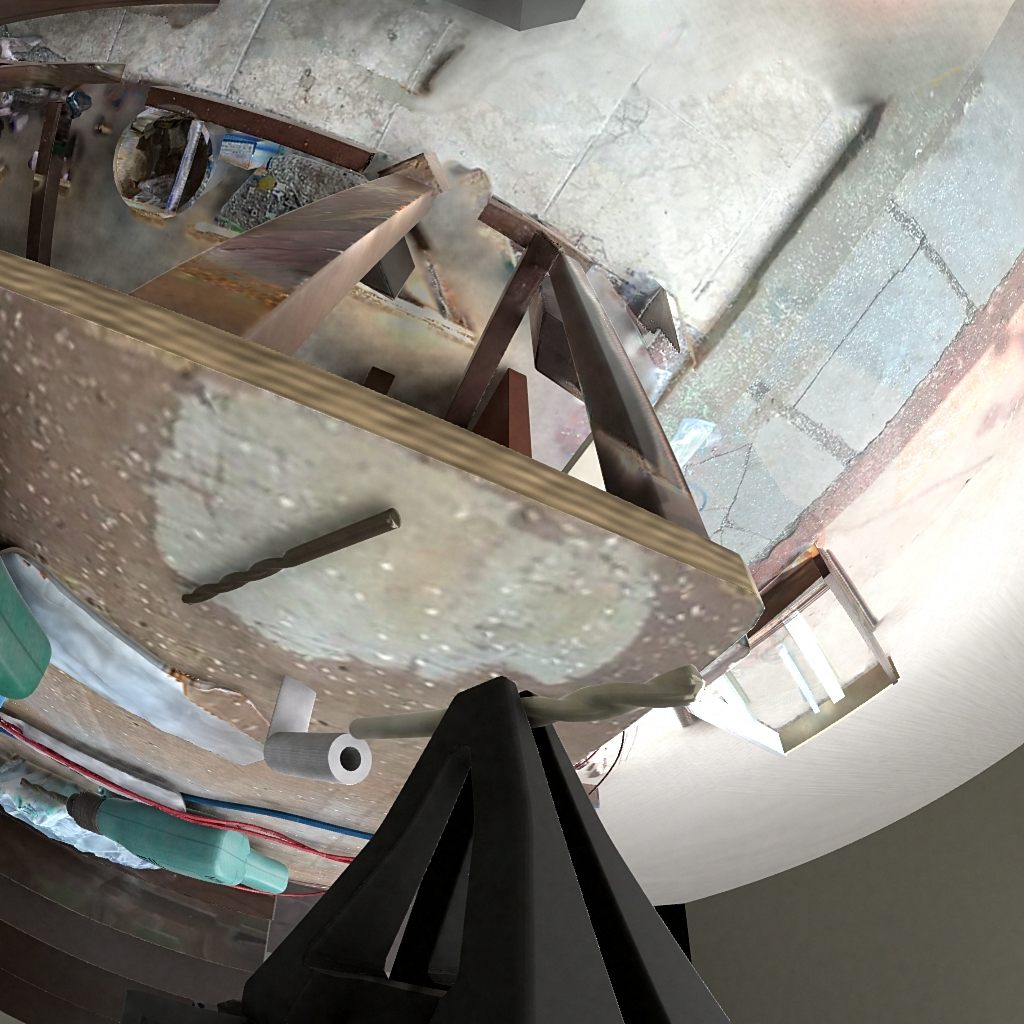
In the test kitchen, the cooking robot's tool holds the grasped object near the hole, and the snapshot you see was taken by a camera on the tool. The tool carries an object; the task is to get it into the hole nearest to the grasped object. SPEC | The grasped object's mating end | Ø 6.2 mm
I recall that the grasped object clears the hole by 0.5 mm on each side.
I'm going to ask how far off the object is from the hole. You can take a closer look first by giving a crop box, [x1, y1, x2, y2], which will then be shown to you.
[320, 640, 480, 800]
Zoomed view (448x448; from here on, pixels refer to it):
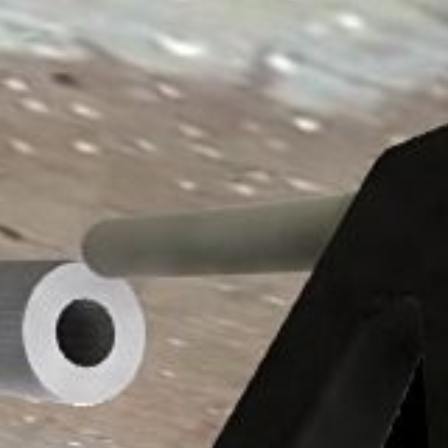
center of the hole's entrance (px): (85, 332)
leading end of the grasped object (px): (107, 248)
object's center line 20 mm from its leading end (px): (217, 241)
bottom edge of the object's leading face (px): (108, 278)
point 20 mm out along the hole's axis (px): (206, 339)
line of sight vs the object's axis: 29 deg
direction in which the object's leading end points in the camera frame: [-0.71, 0.35, 0.61]
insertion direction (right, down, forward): [-0.77, 0.31, 0.56]
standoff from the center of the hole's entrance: 0.005 m
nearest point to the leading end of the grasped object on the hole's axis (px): (111, 334)
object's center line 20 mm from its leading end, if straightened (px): (233, 244)
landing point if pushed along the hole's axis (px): (82, 248)

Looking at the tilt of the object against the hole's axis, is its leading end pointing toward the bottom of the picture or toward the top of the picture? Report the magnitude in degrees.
1 deg down

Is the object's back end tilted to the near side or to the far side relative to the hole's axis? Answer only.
near side

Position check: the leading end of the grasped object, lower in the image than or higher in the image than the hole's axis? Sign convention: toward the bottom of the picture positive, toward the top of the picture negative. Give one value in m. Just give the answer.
-0.009
